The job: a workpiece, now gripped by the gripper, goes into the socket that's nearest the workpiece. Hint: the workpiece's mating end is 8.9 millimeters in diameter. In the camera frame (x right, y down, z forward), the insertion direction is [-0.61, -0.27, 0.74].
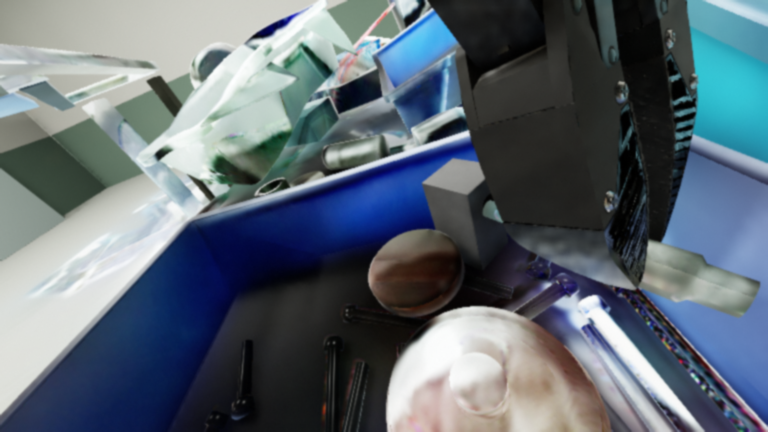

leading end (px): (487, 208)
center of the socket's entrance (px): (489, 204)
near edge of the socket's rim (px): (483, 202)
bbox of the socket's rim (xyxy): [482, 192, 496, 215]
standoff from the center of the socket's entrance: 2.7 mm
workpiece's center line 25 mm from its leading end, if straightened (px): (536, 222)
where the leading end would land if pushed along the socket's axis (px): (483, 207)
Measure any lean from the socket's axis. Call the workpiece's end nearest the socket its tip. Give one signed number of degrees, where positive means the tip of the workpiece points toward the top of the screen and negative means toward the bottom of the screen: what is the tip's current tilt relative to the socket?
3
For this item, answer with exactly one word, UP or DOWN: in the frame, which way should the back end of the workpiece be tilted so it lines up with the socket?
UP
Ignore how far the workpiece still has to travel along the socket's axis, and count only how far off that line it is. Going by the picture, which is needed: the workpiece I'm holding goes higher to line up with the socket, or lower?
higher
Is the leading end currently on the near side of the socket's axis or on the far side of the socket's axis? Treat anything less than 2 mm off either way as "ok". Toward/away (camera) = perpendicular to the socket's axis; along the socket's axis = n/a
near side
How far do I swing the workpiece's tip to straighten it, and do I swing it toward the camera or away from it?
3°, away from the camera
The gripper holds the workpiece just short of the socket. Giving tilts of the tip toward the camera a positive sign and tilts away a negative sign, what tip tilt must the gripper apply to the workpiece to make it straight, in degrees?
-3°
